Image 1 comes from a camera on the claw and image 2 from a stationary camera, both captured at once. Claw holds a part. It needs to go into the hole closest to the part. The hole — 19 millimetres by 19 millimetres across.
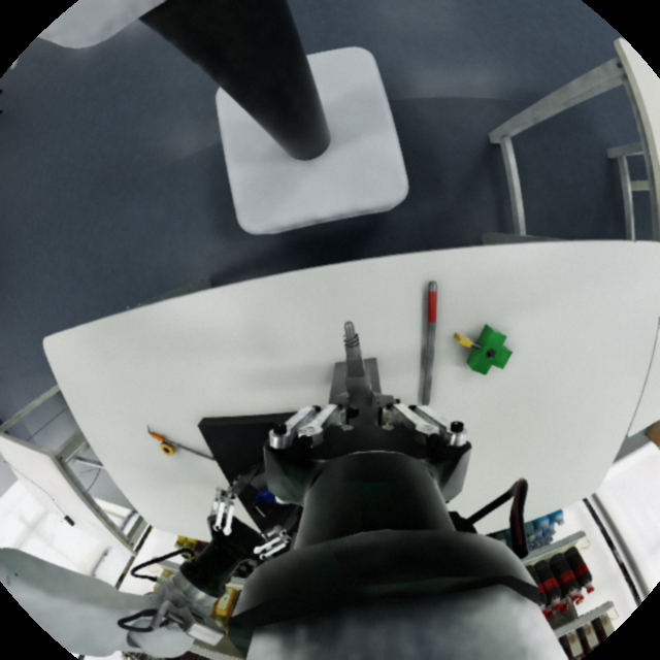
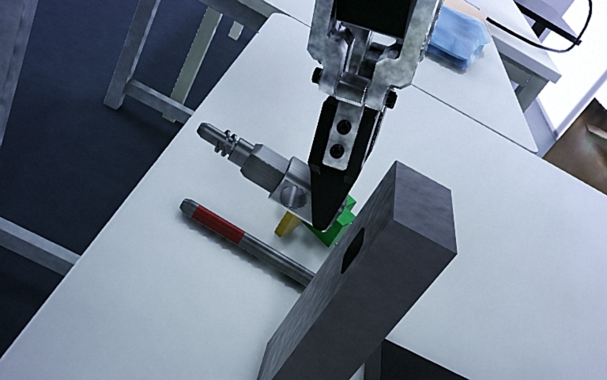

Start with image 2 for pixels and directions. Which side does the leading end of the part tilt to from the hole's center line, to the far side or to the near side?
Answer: far side

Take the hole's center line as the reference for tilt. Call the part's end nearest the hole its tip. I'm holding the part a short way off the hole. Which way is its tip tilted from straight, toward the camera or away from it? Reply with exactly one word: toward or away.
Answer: away

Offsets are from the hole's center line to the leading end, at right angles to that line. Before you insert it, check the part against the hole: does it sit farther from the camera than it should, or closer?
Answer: Farther

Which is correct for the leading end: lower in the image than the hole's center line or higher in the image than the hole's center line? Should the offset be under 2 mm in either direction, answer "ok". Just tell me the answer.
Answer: higher

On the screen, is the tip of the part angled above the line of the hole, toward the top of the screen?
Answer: No

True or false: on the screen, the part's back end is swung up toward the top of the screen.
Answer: True

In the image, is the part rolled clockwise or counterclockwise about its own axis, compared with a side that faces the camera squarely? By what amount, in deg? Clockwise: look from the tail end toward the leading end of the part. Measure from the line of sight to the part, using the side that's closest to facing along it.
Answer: 31° clockwise
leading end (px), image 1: (361,401)
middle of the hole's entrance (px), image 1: (347,412)
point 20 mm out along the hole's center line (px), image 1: (344,392)
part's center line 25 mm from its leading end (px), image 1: (357,376)
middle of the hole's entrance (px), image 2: (352,250)
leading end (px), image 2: (336,211)
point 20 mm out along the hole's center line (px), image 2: (311,228)
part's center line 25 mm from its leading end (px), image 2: (288,181)
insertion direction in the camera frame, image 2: [0.88, 0.47, 0.11]
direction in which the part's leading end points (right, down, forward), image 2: [0.84, 0.52, 0.15]
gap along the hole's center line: 0.012 m
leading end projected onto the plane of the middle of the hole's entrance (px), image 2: (361,224)
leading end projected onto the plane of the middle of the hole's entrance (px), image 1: (363,414)

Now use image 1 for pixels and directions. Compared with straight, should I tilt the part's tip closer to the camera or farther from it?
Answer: Closer to the camera.
